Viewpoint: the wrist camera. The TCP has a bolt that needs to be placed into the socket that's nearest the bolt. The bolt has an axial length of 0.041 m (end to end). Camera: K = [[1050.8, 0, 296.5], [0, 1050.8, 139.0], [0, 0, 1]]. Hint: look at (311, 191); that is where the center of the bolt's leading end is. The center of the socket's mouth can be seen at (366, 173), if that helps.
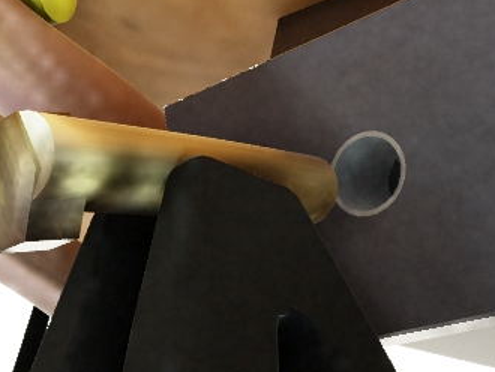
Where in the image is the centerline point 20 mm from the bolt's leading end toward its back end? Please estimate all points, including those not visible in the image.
(186, 178)
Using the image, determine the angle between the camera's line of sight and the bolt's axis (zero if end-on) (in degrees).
37
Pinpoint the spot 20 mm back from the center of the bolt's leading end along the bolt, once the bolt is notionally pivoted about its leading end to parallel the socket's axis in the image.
(175, 181)
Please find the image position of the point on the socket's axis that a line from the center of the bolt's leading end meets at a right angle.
(314, 168)
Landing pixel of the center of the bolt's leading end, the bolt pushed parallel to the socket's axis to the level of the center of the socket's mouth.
(363, 195)
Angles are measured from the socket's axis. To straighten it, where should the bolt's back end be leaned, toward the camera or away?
It should be leaned away from the camera.
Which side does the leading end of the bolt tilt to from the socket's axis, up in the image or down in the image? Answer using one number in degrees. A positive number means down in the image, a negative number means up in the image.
1
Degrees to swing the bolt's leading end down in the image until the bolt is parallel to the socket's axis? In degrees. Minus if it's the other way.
-1
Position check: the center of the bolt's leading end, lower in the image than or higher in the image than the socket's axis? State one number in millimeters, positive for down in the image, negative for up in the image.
2.6
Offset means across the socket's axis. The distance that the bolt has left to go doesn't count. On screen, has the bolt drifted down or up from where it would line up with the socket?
Down
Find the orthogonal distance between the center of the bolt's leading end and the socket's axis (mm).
2.6
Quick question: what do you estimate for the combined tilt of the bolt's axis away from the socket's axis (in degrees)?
4
